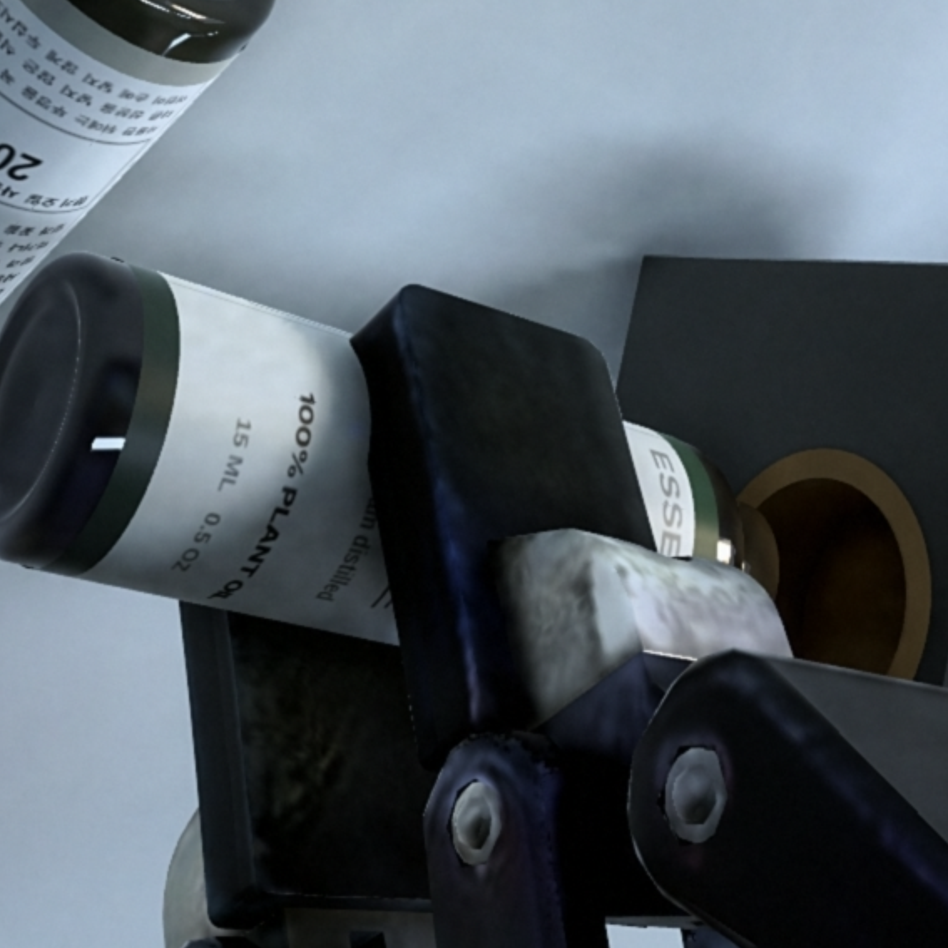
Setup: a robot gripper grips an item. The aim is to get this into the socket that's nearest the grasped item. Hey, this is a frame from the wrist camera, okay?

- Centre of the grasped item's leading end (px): (718, 582)
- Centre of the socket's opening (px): (806, 603)
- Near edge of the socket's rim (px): (903, 622)
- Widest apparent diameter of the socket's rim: 257 px
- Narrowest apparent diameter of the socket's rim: 187 px
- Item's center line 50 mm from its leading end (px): (260, 461)
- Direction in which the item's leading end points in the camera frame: [0.78, 0.27, 0.56]
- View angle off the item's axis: 48 deg
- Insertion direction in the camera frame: [0.78, 0.21, 0.59]
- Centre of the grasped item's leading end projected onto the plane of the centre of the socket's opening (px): (774, 593)
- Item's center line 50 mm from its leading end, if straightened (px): (262, 496)

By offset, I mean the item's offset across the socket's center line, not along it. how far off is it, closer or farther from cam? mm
farther, 4 mm

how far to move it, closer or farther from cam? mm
closer, 4 mm

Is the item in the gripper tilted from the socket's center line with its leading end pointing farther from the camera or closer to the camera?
Closer

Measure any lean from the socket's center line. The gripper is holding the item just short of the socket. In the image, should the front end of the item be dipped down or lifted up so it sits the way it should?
up

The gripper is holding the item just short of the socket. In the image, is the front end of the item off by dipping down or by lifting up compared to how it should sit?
down
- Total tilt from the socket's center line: 4 deg
